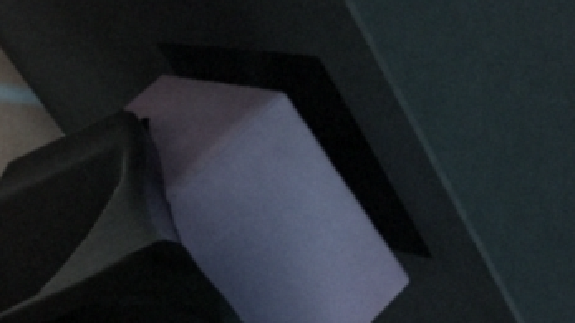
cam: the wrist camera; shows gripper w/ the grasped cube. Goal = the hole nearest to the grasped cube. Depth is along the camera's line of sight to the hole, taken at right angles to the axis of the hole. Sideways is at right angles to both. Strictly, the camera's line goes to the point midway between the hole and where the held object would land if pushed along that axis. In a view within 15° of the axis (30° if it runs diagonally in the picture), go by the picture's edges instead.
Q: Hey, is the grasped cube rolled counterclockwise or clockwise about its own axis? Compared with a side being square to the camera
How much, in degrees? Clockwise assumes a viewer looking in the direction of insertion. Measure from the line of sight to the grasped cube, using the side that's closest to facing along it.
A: 26° clockwise
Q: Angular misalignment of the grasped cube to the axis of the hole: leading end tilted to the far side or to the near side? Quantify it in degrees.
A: 4° to the near side
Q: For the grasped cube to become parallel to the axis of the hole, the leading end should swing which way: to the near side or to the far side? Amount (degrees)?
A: 4° to the far side
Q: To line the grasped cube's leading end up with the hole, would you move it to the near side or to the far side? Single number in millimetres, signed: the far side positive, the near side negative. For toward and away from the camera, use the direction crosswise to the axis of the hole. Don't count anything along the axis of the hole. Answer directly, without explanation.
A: -2.5
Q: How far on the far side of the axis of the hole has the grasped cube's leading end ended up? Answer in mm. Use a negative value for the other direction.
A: 2.5
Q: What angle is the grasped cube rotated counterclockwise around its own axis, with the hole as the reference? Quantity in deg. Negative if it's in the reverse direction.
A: 5
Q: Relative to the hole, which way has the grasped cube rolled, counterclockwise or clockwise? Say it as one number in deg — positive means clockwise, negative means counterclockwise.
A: -5
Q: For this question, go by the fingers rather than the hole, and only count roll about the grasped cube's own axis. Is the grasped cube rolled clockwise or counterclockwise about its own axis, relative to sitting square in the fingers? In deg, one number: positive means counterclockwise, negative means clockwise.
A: 8
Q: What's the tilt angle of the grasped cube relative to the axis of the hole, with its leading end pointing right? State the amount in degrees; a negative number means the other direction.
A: 1
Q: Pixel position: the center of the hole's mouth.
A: (289, 147)
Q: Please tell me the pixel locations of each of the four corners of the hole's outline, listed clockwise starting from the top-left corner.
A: (153, 41), (318, 55), (434, 260), (268, 217)
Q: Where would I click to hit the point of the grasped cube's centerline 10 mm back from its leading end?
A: (237, 215)
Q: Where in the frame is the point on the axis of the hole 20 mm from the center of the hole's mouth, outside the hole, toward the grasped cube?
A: (199, 238)
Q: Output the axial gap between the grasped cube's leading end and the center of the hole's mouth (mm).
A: 2.2
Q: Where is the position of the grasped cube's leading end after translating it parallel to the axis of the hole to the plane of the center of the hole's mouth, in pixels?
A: (293, 161)
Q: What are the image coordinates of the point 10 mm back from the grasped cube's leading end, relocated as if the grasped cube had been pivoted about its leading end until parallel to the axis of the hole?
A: (240, 215)
